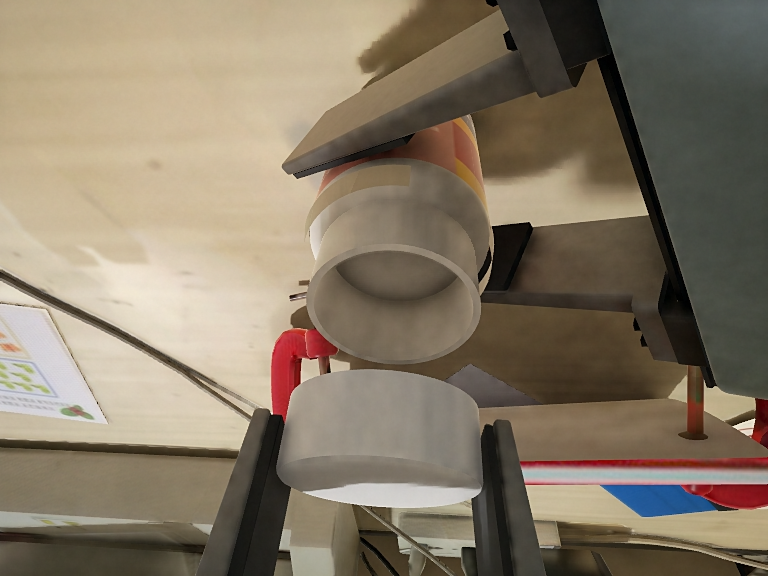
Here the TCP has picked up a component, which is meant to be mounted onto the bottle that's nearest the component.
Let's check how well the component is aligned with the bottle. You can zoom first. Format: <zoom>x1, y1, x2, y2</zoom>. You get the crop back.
<zoom>230, 190, 600, 560</zoom>
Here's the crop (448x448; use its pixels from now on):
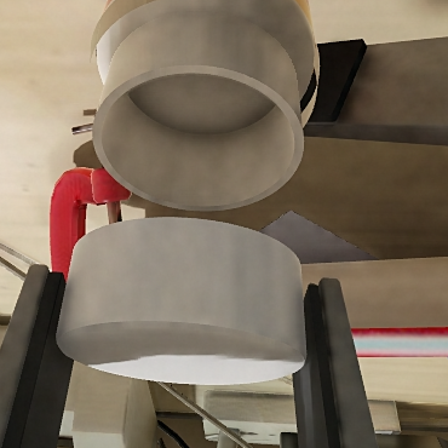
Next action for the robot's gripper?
Swing the component's back end 9° toward the camera, pivoting on its leading end. Shift the component 24.6 mm toward the camera. Then slide it straight on.
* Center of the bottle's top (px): [196, 148]
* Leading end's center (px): [185, 268]
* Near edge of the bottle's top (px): [203, 64]
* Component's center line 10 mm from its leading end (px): [182, 312]
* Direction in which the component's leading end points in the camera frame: [0.07, -0.80, 0.60]
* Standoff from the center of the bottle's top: 15.1 mm
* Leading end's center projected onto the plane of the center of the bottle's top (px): [190, 215]
